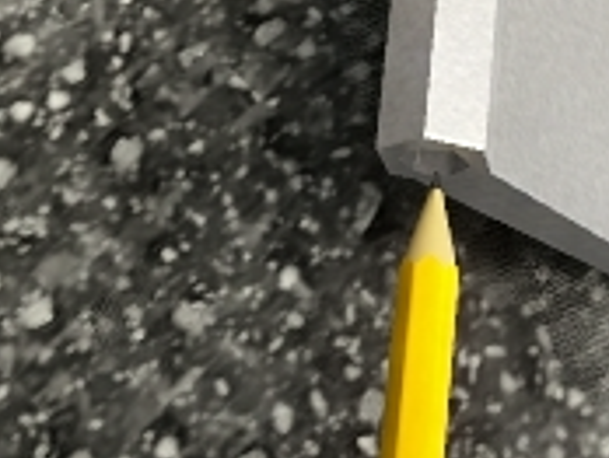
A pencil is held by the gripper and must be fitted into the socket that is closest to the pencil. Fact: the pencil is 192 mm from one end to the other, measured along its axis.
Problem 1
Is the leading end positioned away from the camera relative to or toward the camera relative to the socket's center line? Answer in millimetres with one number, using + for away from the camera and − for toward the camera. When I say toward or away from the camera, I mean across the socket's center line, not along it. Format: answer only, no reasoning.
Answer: 1.7
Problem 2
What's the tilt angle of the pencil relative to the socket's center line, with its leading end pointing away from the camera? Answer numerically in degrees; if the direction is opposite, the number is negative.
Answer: 5
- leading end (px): (437, 171)
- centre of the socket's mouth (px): (434, 162)
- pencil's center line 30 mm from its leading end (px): (417, 395)
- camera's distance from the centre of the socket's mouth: 15.7 cm
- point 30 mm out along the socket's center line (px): (414, 393)
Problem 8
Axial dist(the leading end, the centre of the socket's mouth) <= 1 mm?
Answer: yes
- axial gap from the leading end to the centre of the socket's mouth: 0.5 mm
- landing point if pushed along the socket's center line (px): (437, 167)
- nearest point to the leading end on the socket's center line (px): (434, 165)
